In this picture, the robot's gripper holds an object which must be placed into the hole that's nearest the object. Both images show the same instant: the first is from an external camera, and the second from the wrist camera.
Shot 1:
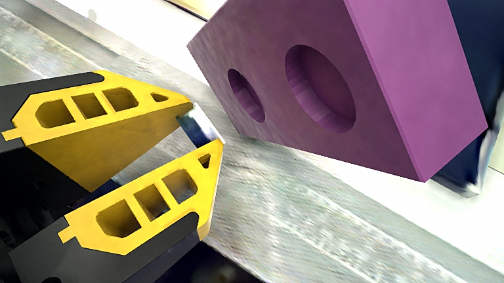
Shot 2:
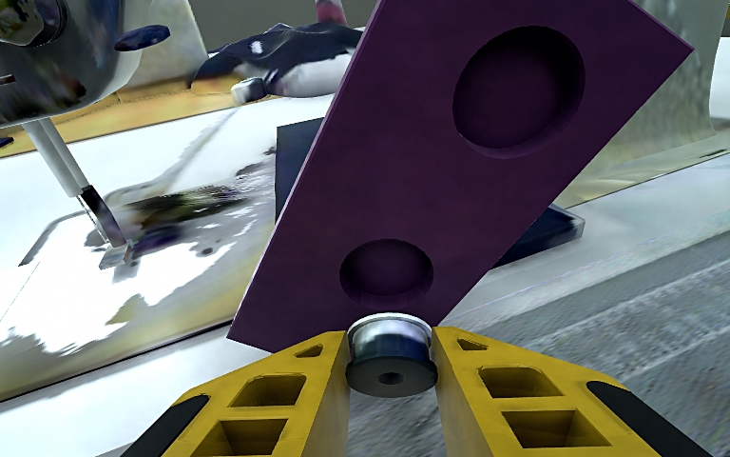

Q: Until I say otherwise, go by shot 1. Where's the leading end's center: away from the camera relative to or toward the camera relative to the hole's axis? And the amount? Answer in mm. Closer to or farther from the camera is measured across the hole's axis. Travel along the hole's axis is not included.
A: 3.2 mm away

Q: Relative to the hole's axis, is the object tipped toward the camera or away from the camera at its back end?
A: away

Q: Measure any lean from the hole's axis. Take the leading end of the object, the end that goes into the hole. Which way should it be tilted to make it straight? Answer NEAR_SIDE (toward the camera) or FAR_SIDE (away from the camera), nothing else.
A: FAR_SIDE

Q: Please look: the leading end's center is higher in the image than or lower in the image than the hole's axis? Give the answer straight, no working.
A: lower

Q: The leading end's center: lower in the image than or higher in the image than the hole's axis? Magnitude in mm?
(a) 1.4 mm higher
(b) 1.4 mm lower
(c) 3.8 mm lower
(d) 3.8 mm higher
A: b
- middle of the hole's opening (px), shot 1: (245, 96)
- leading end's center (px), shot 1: (210, 122)
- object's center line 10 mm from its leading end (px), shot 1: (192, 136)
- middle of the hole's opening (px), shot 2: (386, 277)
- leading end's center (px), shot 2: (389, 337)
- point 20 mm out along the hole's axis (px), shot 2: (389, 331)
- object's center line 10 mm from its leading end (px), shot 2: (391, 375)
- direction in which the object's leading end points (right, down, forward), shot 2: [0.02, -0.69, 0.73]
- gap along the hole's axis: 19.0 mm
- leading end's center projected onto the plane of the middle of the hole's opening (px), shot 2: (387, 286)
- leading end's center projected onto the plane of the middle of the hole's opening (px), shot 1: (245, 100)
